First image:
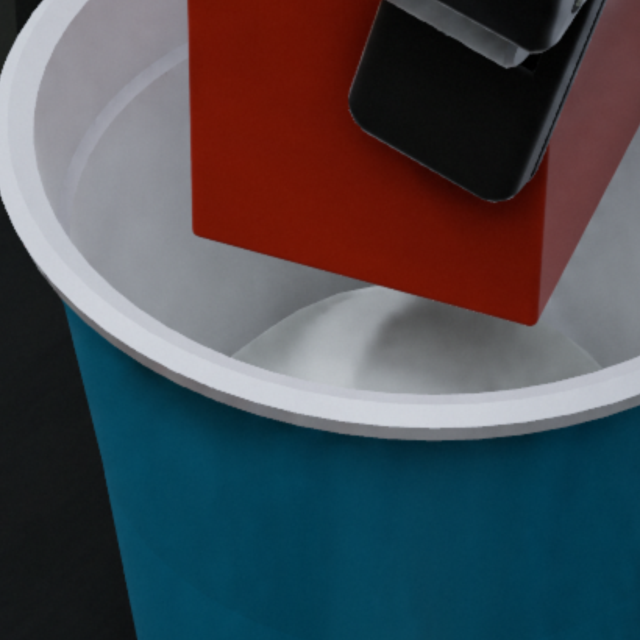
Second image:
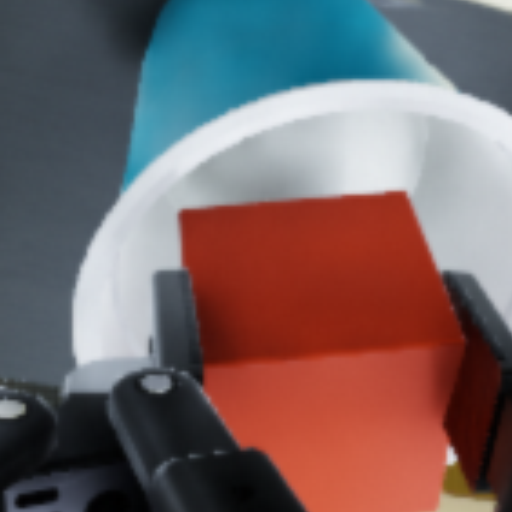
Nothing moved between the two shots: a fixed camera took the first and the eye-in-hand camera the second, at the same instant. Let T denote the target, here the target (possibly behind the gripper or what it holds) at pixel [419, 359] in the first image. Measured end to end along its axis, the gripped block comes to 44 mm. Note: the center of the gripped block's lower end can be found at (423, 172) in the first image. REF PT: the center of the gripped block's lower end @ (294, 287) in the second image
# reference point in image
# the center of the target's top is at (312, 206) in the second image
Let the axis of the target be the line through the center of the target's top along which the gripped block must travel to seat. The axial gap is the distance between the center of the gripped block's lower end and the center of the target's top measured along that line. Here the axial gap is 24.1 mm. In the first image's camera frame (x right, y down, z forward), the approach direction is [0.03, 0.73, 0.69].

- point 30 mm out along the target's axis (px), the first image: (425, 182)
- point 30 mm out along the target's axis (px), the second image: (338, 290)
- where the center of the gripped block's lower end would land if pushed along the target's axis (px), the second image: (277, 220)
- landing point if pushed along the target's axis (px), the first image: (418, 313)

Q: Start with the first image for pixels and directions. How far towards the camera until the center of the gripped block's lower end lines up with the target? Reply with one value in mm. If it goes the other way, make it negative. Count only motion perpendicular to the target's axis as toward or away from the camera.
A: 8.3

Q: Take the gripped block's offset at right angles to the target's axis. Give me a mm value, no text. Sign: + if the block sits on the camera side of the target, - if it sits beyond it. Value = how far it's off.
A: -8.3

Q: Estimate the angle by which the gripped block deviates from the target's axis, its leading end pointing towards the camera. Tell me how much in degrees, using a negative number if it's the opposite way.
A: 1

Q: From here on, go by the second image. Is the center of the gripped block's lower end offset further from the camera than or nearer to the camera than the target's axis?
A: further
